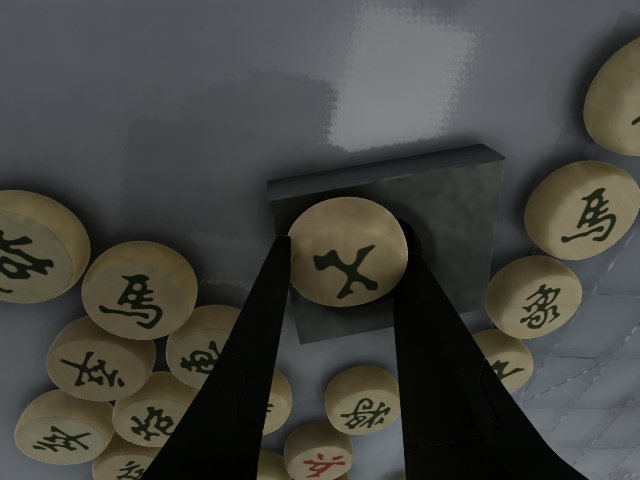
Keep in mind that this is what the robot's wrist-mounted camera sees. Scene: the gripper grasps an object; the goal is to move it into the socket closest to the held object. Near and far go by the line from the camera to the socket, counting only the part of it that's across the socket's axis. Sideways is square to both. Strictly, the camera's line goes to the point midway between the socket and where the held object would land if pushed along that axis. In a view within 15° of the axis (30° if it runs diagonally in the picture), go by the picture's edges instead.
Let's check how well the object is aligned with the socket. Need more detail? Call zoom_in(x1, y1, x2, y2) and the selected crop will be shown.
zoom_in(180, 50, 490, 360)
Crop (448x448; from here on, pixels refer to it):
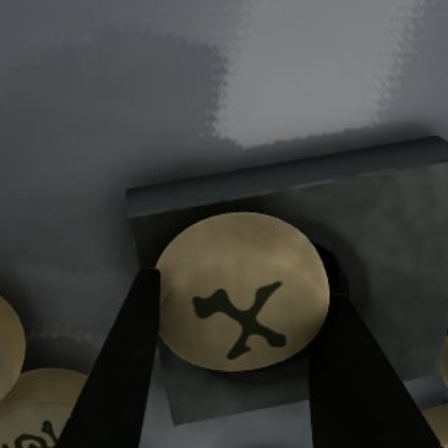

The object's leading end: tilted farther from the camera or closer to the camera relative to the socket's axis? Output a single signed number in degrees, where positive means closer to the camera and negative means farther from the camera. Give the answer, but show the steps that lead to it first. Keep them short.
Leading end at [235, 274]
10 mm back along its center line: [240, 308]
If it were straight, that would be at [244, 299]
The difference has a component of 7.2 px farther from the camera
At about 4.02 px/mm, that's 7.2 / 4.02 = 1.8 mm
Its back end leans asin(1.8 / 10) = 10° that way, so its leading end points closer to the camera
Answer: 10

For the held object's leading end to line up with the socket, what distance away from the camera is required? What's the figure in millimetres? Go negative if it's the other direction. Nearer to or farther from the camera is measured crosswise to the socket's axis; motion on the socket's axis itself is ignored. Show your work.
Leading end at [235, 274], socket at [271, 308]
Gap along the axis ≈ 4.5 mm
Pushed straight in, it lands at [231, 264]
Its miss has a component of 56.0 px closer to the camera
Scale that way ≈ 3.57 px/mm
Offset = 56.0 / 3.57 = 15.7 mm
Answer: 15.7

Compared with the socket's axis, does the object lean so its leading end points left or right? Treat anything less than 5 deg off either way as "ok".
right

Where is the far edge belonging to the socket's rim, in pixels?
[293, 364]

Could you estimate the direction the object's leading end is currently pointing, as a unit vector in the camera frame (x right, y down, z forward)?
[-0.07, -0.68, 0.73]
